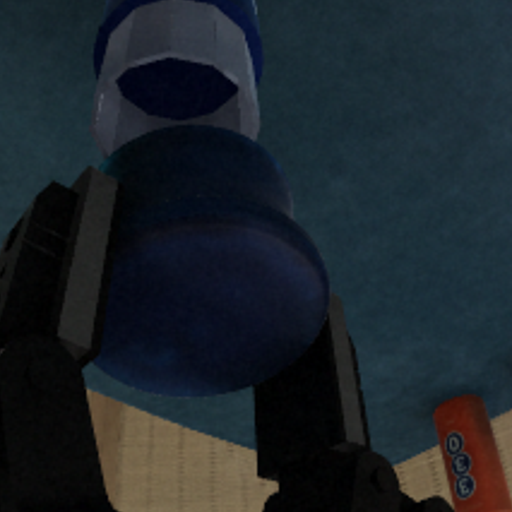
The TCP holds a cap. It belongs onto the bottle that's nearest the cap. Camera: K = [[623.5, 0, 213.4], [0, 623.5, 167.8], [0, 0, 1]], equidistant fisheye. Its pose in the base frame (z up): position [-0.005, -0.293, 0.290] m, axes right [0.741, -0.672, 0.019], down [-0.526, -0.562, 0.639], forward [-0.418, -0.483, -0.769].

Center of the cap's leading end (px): (187, 216)
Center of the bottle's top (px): (174, 127)
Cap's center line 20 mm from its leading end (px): (196, 277)
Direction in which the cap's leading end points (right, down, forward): [-0.12, -0.53, 0.84]
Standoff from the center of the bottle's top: 17.9 mm
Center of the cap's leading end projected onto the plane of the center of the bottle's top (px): (188, 165)
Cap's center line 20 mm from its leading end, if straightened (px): (186, 287)

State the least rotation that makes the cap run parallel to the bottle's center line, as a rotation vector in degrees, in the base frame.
[2, -9, 0]

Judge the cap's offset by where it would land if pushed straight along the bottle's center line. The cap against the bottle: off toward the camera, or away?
away

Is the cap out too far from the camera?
Yes

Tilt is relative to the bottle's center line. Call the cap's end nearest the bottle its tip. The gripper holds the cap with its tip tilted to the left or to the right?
The tip is tilted to the left.

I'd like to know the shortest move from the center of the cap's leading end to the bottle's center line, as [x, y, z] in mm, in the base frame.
[5.5, 10.5, 0.0]

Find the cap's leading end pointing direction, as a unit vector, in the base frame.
[-0.16, -0.03, -0.99]

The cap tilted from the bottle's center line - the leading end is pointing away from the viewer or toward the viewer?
Away

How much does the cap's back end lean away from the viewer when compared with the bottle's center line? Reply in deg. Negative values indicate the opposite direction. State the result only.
-7.8
